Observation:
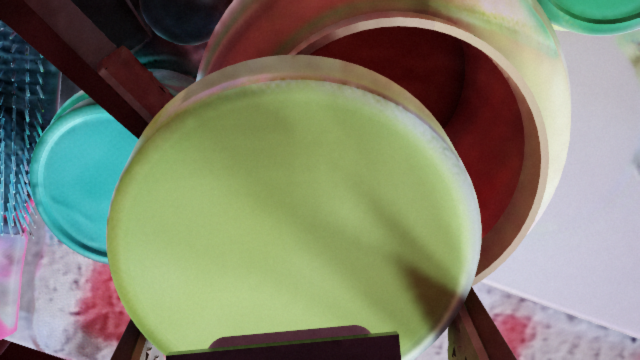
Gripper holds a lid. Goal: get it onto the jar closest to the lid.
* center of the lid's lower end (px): (295, 223)
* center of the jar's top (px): (393, 174)
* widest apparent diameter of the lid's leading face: 346 px
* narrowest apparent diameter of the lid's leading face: 301 px
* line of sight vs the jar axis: 21°
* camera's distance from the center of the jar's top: 16.9 cm
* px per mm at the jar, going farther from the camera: 3.7
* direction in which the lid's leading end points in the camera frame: [-0.05, -0.44, 0.90]
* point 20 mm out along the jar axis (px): (401, 205)
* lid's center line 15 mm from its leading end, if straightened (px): (292, 250)
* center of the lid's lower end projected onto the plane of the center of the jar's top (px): (297, 207)

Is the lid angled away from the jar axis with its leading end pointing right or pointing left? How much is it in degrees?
left, 3°

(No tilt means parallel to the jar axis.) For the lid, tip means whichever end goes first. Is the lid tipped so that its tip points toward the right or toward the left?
Its tip points toward the left.

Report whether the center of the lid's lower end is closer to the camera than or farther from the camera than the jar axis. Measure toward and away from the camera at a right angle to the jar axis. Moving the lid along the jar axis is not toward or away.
farther

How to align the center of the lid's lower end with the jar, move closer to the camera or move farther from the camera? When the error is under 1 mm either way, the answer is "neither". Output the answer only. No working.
closer

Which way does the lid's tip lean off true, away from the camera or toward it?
Toward

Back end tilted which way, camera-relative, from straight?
Away from the camera.

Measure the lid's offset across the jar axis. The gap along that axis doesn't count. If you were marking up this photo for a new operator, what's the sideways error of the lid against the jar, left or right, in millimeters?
Left, 25.2 mm

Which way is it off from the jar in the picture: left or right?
Left
